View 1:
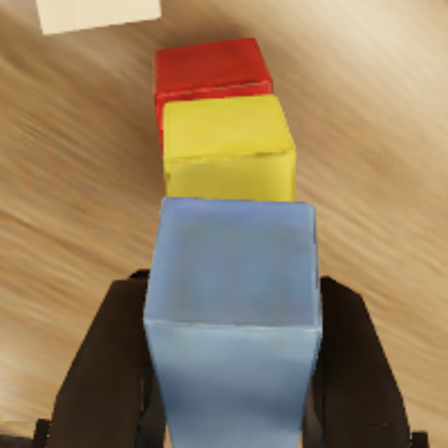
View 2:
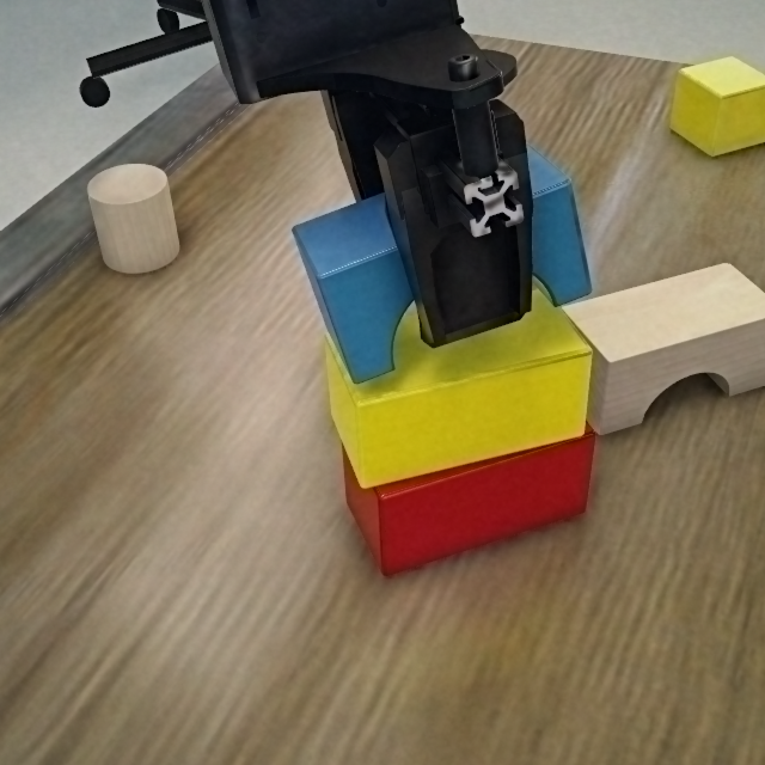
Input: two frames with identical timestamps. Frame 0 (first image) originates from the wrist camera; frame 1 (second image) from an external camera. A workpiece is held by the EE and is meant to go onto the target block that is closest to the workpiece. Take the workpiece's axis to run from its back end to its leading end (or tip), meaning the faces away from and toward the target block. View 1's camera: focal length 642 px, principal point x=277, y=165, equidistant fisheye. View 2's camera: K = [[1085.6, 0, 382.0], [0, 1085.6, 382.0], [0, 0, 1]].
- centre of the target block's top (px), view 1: x=233, y=263
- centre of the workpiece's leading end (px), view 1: x=238, y=288
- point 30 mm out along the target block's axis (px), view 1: x=251, y=356
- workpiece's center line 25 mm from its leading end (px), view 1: x=234, y=385
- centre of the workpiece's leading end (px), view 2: x=456, y=311
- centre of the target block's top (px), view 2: x=456, y=340
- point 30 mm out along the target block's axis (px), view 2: x=457, y=237
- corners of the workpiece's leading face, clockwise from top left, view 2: x=326, y=328, x=547, y=244, x=596, y=292, x=354, y=387
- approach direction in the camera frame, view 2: [0.03, 0.76, 0.64]
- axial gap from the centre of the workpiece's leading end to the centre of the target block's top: 8.9 mm
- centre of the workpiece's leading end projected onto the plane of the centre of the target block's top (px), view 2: x=456, y=340
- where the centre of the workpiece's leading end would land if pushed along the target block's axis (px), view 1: x=233, y=263
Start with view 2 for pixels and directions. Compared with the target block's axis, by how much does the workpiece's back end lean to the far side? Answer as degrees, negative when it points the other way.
+5.2
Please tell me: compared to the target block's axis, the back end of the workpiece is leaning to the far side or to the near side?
far side
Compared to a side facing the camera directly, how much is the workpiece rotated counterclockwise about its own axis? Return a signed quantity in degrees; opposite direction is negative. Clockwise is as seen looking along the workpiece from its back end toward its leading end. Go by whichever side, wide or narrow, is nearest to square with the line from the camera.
+10.7
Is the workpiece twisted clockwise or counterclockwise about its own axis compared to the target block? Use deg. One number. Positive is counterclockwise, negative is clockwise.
-0.7
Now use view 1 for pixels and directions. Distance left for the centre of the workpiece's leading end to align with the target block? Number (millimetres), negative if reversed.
+0.1
